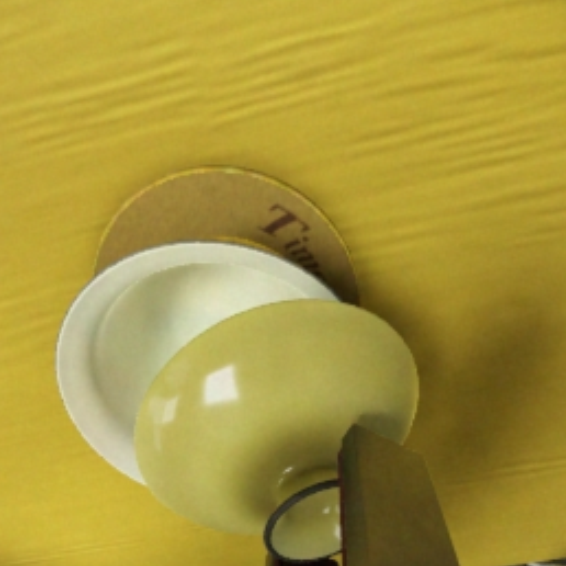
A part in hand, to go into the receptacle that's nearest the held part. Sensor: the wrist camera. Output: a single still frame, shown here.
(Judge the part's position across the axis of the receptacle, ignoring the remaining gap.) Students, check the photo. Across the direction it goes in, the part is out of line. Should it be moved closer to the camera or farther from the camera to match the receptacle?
Farther
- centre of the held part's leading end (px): [284, 434]
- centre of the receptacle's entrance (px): [222, 403]
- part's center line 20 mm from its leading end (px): [309, 489]
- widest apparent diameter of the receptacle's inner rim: 309 px
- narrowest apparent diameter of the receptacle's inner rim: 248 px
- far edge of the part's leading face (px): [273, 523]
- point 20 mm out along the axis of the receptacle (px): [216, 449]
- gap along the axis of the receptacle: 18.5 mm
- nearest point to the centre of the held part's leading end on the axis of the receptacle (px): [216, 445]
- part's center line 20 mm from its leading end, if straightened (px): [285, 490]
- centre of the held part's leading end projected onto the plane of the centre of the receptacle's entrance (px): [283, 391]
